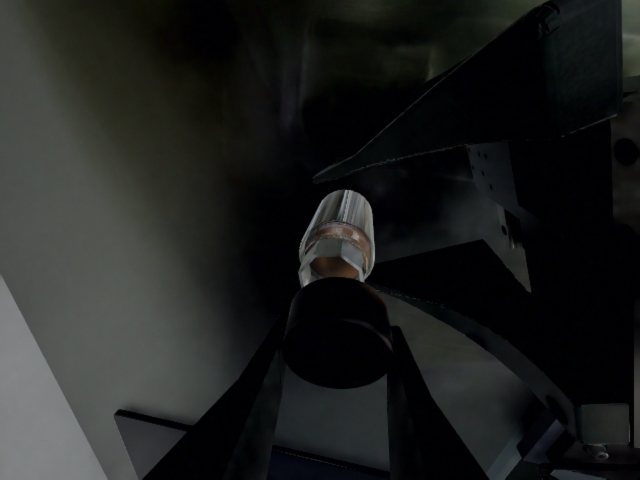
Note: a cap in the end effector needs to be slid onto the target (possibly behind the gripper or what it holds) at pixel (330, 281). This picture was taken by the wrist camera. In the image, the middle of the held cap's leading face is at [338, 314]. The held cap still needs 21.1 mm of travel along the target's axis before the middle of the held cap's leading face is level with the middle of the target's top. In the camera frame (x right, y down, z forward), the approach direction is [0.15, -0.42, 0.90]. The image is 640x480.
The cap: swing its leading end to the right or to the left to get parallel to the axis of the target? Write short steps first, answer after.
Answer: Leading end at [338, 314]
10 mm back along its center line: [337, 335]
If it were straight, that would be at [335, 333]
The difference has a component of 2.6 px to the right
At about 2.89 px/mm, that's 2.6 / 2.89 = 0.9 mm
Its back end leans asin(0.9 / 10) = 5° that way, so its leading end points to the left
Answer: Right
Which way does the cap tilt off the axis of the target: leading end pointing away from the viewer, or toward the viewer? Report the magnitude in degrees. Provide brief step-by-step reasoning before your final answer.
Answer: If it were straight, the cap would be seen about 41° from end-on
It's seen about 47° from end-on
Its back end leans 47 - 41 = 6° away from the viewer, so its leading end points toward the viewer
Answer: Toward, 6°
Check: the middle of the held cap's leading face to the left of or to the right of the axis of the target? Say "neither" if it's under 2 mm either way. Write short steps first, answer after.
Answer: Leading end at [338, 314], target at [330, 281]
Gap along the axis ≈ 21.1 mm
Pushed straight on, it lands at [342, 282]
Its miss has a component of 11.8 px to the right
Scale that way ≈ 2.21 px/mm
Offset = 11.8 / 2.21 = 5.3 mm
Answer: Right
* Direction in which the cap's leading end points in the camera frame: [0.07, -0.52, 0.85]
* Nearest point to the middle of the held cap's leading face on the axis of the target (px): [324, 312]
